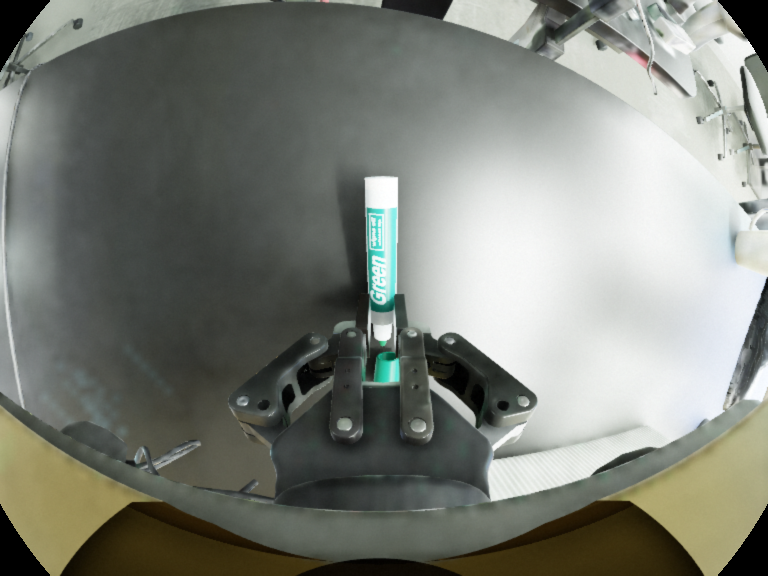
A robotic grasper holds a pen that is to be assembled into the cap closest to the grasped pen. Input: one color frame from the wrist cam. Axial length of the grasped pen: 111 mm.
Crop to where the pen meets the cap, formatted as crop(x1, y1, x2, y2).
crop(320, 280, 430, 390)
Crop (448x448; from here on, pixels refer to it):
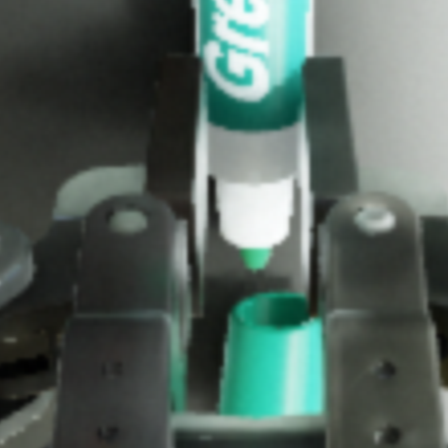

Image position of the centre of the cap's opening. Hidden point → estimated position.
(278, 311)

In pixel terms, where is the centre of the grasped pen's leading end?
(255, 265)

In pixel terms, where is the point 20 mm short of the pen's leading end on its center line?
(254, 164)

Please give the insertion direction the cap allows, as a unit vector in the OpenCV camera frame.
[0.00, 0.98, 0.21]

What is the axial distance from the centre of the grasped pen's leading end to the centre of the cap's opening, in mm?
7

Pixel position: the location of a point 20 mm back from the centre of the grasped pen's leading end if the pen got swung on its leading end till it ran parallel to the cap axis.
(255, 153)

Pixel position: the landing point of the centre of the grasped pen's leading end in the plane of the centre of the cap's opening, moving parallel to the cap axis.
(255, 302)

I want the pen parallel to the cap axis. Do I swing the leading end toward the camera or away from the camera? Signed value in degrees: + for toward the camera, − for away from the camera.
11.8

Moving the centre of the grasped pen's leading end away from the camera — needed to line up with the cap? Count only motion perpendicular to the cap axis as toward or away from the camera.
No

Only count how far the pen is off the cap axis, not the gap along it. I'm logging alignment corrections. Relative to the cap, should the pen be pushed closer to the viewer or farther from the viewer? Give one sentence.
It should be pushed closer to the viewer.

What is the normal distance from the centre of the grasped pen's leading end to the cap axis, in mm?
5
